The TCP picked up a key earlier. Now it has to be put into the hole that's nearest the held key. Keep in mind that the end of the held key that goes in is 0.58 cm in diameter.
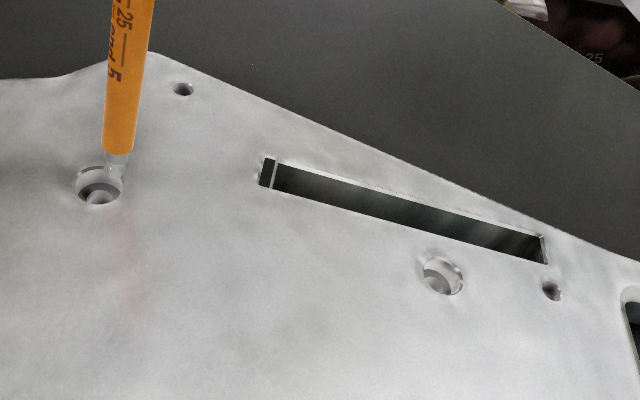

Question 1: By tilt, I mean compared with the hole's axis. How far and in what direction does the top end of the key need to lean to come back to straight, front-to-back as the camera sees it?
2° toward the camera
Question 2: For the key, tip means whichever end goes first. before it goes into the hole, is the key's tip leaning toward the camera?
yes
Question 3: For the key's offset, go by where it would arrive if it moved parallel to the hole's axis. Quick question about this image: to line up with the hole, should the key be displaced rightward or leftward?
It should be displaced leftward.
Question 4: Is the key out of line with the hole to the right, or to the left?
right
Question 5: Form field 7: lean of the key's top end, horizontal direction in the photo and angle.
Right, 5°
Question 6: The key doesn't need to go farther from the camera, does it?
No, it doesn't.
